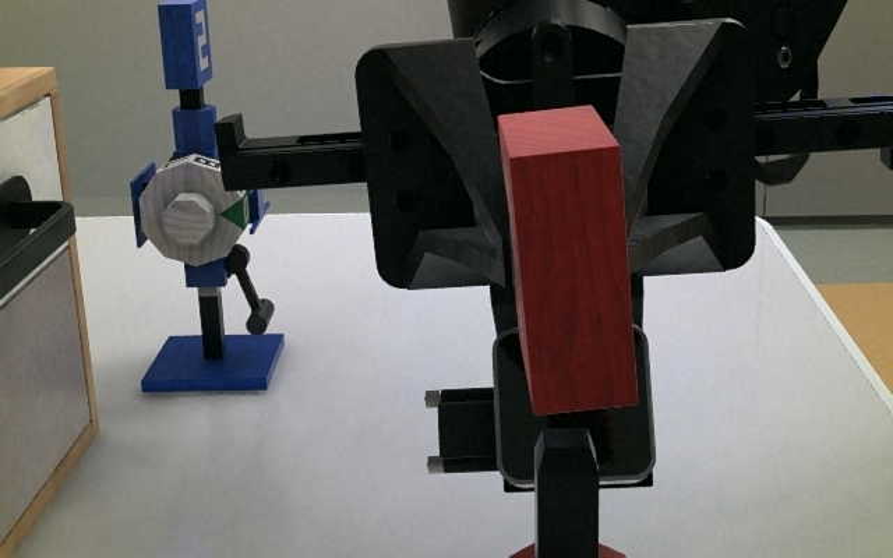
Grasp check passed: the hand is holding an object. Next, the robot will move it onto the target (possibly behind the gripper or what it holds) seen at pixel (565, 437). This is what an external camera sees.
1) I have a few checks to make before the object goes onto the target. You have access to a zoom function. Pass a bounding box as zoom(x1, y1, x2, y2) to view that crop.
zoom(420, 208, 770, 558)
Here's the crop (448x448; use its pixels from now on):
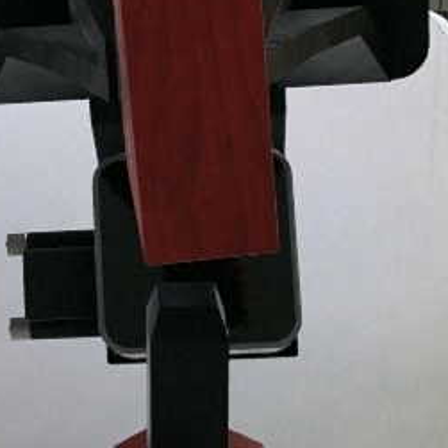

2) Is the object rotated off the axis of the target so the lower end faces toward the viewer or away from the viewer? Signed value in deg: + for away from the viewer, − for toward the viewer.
0

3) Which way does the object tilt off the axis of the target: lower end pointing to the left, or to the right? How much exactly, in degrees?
5° right

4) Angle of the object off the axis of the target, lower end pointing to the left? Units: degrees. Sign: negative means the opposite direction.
-5

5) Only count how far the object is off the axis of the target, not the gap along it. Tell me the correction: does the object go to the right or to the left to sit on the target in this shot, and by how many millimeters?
To the left, 2 millimeters

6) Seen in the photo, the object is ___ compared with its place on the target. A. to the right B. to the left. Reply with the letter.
A

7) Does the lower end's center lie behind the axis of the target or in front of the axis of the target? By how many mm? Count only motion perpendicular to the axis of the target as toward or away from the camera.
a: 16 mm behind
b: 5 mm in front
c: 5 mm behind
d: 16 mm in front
c

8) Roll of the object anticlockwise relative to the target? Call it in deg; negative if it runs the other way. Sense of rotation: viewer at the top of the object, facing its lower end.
7

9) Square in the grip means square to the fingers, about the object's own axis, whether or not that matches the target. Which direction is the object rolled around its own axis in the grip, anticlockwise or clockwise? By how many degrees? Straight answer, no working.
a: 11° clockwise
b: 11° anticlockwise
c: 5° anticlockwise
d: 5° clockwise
c

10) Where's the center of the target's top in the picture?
(186, 294)

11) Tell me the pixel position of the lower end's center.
(197, 207)

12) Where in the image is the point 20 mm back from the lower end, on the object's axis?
(187, 83)

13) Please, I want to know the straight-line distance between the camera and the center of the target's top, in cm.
25.3 cm

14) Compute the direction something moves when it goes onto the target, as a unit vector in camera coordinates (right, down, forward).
[0.03, 0.95, 0.32]

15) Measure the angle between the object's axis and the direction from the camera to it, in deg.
68

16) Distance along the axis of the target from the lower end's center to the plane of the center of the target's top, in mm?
12 mm

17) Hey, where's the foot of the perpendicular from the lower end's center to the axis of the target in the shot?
(186, 220)

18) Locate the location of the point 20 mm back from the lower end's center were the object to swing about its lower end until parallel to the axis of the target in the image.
(198, 83)

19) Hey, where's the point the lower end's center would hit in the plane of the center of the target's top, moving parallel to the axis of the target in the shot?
(197, 279)
